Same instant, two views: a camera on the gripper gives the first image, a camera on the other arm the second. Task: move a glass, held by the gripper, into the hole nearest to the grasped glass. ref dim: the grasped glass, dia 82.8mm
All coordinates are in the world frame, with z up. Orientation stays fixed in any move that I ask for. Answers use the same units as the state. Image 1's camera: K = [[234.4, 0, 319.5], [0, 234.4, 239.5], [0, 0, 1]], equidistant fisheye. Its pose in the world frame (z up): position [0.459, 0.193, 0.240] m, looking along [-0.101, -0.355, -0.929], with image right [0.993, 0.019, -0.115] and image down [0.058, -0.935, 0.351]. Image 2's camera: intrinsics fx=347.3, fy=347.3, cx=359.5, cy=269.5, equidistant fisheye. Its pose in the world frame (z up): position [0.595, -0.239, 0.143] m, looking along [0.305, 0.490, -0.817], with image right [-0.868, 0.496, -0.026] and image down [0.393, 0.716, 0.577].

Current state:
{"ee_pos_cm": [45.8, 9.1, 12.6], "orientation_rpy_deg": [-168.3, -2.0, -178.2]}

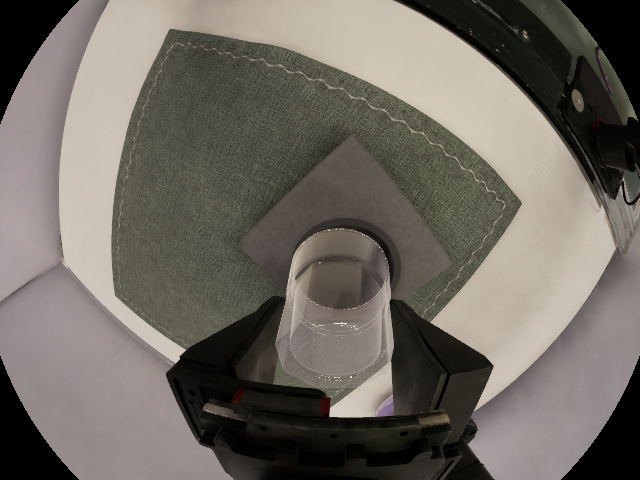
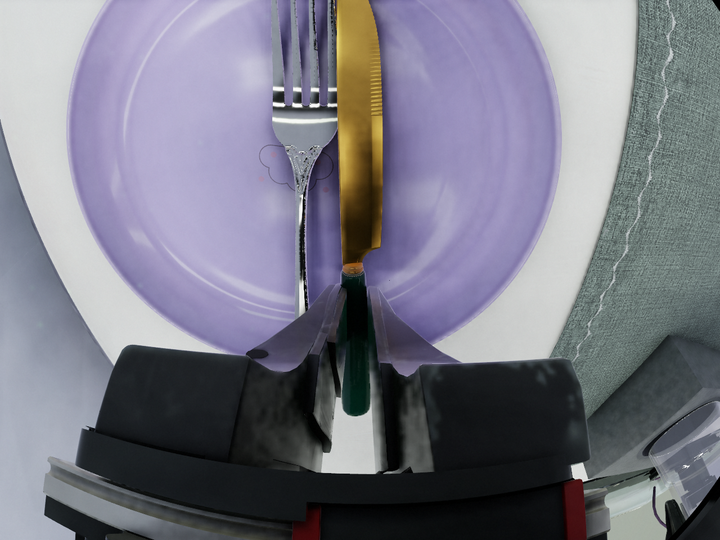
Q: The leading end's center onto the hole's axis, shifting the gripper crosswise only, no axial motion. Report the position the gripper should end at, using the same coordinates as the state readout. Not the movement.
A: [46.3, 9.1, 12.6]
